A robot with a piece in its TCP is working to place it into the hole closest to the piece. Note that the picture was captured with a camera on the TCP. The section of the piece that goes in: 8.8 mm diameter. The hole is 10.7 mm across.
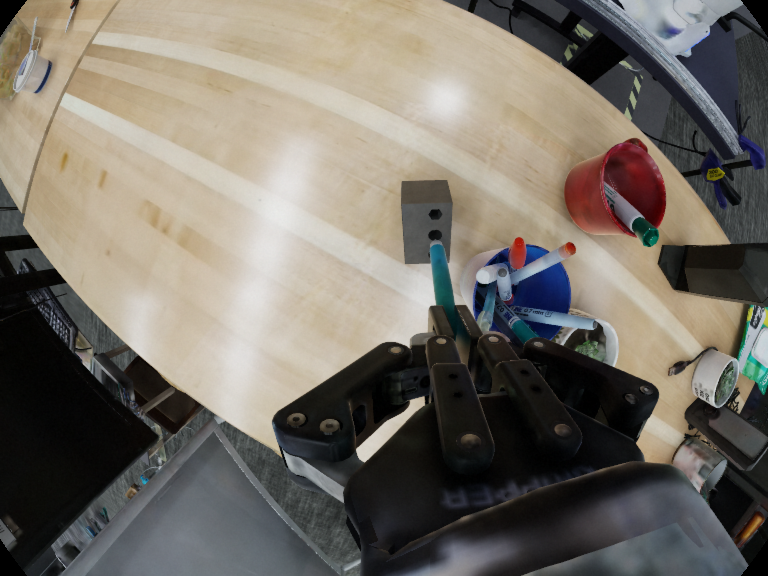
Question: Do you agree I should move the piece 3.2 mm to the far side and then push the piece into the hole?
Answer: Not yet. Tilt the piece's back end 7 deg to the far side, pivoting on its leading end. Then make that move, and guide it straight in.

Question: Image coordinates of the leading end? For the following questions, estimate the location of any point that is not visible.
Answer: (435,239)

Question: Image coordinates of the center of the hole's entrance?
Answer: (435,235)

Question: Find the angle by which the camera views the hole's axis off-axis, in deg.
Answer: 37 deg

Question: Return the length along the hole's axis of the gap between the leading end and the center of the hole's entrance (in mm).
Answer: 9.7 mm

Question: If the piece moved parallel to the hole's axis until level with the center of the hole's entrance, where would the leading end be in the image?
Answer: (434,232)

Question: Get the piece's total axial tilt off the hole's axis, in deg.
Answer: 7 deg
